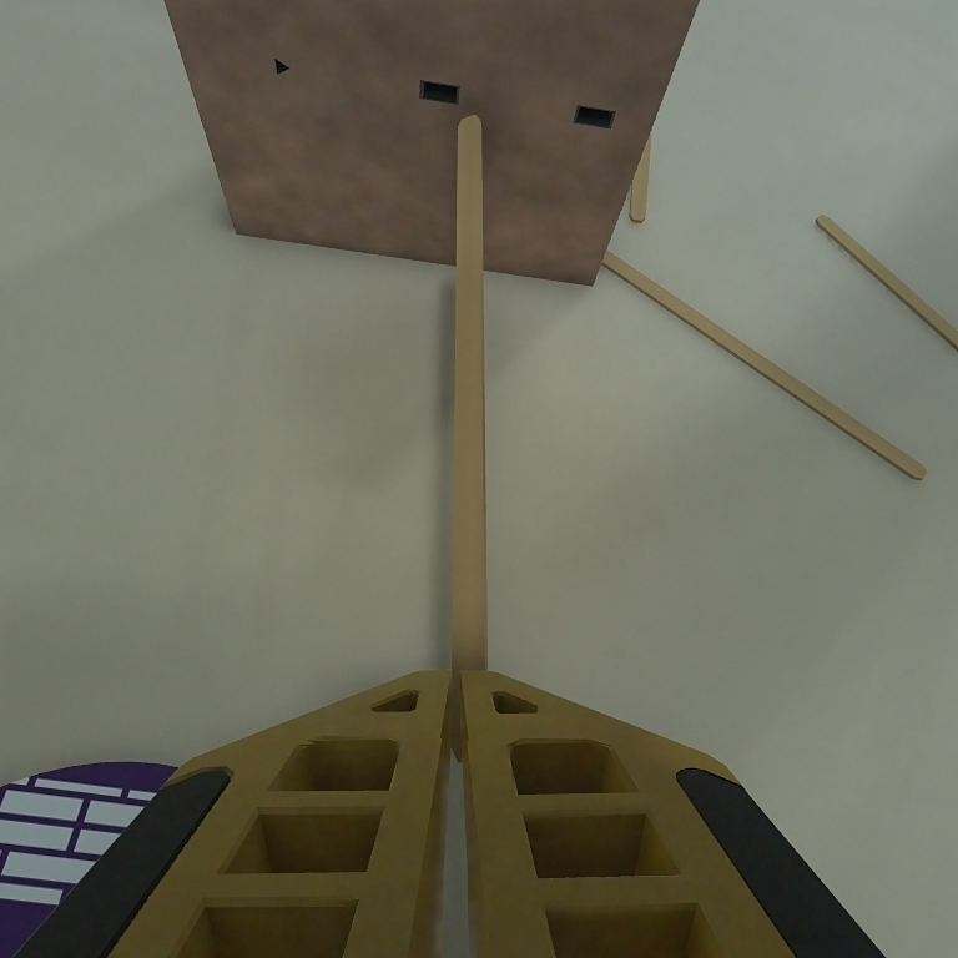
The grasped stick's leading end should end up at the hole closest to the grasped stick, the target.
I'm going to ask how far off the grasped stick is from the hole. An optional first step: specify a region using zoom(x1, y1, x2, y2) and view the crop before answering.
zoom(400, 70, 550, 220)
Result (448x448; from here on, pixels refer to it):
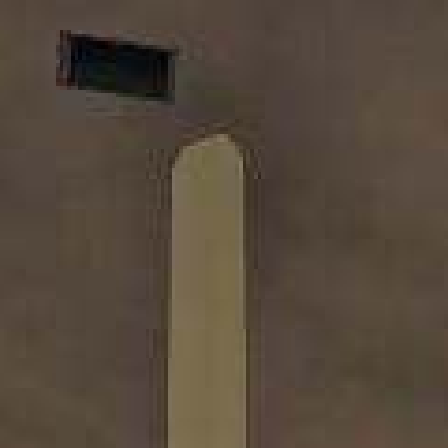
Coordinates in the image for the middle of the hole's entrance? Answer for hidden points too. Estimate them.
(116, 67)
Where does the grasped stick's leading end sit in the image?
(207, 146)
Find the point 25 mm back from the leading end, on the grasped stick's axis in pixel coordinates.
(207, 375)
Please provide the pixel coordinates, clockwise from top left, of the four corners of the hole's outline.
(66, 34), (169, 51), (165, 99), (65, 83)
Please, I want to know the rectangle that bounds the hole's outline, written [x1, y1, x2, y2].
[65, 34, 169, 99]
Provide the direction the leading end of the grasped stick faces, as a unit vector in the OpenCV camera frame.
[-0.01, -0.91, 0.42]
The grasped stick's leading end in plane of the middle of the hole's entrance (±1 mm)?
no
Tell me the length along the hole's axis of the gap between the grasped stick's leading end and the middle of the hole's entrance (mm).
9 mm
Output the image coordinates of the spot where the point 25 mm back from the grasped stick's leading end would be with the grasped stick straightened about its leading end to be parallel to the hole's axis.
(172, 369)
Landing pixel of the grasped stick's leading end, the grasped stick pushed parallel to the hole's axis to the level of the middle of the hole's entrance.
(217, 77)
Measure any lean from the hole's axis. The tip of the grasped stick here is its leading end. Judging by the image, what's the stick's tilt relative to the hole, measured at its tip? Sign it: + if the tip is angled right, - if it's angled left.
-6°
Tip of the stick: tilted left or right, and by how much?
Left by 6°
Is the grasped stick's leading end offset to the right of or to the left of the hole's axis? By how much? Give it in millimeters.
right, 8 mm
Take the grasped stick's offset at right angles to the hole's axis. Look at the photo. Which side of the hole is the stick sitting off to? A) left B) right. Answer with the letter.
B
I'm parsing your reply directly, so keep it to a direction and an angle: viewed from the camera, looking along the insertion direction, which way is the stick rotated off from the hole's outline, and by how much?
counterclockwise 27°
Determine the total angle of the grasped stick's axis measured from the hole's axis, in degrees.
6°
